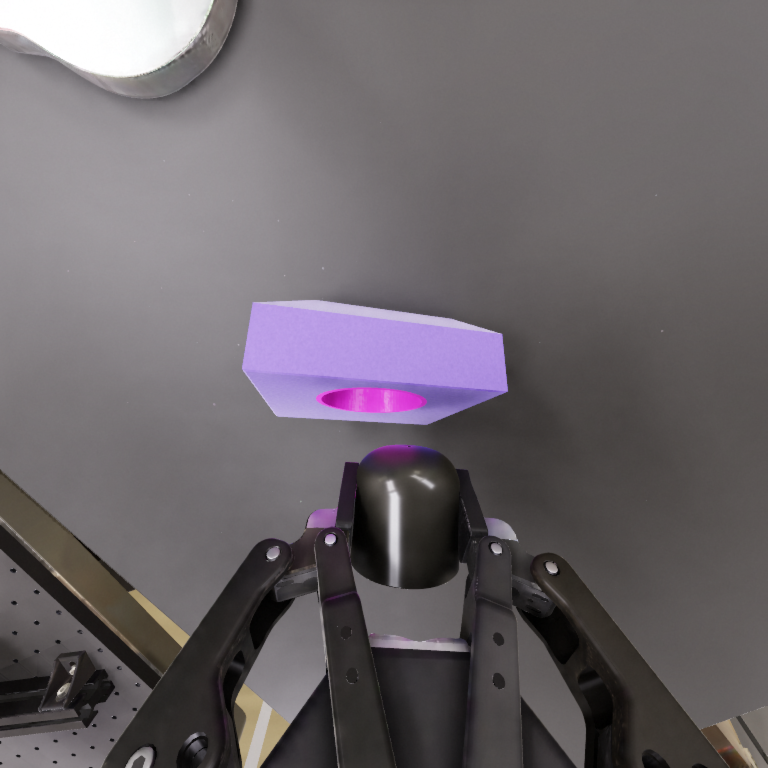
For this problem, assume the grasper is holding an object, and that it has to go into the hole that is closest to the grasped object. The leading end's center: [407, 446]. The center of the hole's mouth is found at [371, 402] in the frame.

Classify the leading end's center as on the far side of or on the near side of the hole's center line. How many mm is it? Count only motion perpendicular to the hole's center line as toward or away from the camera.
Hard to tell from this view: somewhere between 7.0 mm to the near side and 4.0 mm to the far side. A closer look or another angle would help.

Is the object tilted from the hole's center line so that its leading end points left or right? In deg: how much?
right, 2 deg

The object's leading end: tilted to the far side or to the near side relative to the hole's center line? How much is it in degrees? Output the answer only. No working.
near side, 11 deg

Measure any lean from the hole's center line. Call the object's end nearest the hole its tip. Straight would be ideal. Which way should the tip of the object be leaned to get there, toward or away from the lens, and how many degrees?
Away from the lens, 11°
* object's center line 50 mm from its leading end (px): [403, 550]
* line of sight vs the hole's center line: 77 deg
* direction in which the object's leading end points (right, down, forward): [0.05, -0.99, 0.09]
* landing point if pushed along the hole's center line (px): [407, 402]
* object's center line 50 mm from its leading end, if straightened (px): [408, 558]
